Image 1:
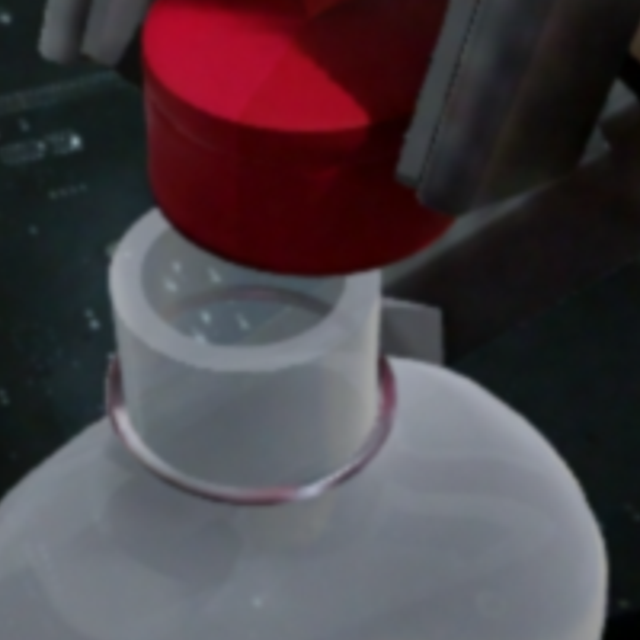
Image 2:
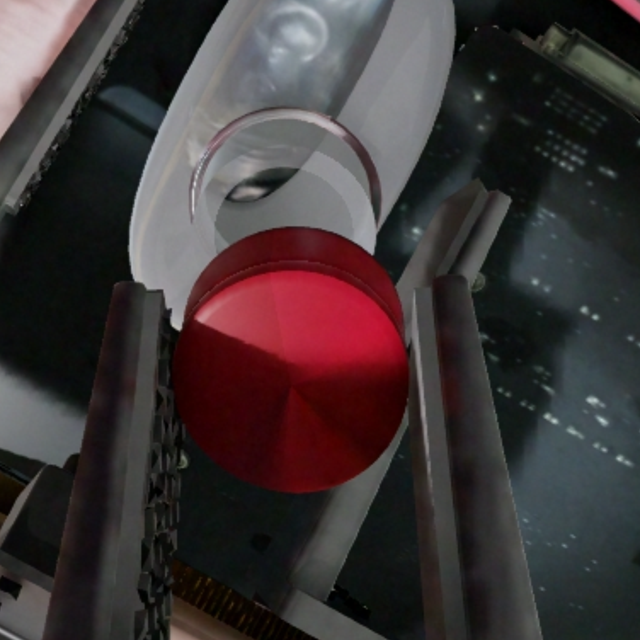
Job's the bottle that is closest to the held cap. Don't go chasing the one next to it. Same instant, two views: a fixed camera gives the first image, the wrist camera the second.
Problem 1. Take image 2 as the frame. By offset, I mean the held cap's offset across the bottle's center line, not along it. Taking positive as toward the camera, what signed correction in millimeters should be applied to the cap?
+12.9 mm
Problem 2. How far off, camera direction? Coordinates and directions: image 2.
12.9 mm too far from the camera.
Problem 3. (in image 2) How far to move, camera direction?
12.9 mm toward the camera.
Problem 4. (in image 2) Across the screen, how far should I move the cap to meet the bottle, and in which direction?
1.8 mm to the left
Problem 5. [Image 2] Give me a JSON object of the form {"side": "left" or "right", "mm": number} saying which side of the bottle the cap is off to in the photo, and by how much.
{"side": "right", "mm": 1.8}
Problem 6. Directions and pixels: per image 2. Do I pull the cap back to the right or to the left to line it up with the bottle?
left
